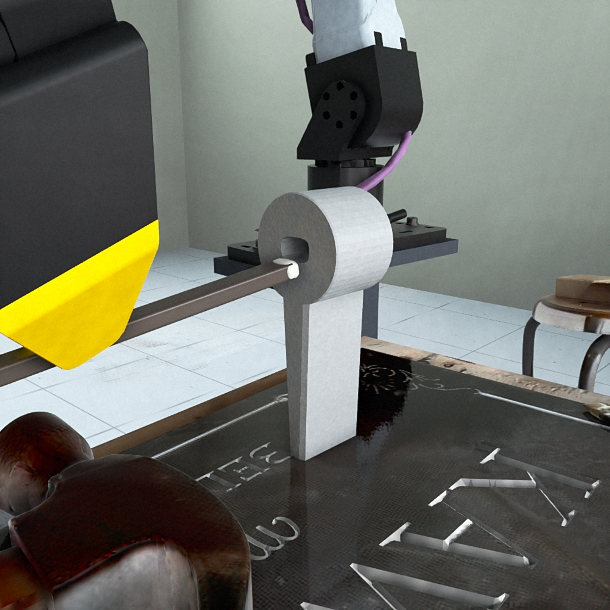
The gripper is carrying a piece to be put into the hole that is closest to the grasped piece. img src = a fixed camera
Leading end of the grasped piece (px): (290, 266)
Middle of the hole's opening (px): (294, 249)
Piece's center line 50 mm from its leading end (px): (128, 324)
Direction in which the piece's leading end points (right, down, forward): [0.77, -0.31, 0.55]
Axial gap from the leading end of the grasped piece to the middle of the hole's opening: 2.9 mm
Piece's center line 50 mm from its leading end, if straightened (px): (137, 299)
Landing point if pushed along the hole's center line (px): (298, 265)

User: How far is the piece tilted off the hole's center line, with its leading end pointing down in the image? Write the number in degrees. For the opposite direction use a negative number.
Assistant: -7

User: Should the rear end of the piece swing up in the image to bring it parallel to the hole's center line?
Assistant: Yes

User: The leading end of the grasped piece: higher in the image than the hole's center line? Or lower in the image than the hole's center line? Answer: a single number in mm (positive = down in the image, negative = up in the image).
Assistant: 4.5

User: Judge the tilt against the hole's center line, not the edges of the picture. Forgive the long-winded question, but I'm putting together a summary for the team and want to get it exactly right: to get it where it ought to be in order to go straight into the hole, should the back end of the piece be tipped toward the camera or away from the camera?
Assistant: Toward

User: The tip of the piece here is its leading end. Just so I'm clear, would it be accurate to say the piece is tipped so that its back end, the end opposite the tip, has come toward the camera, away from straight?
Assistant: No
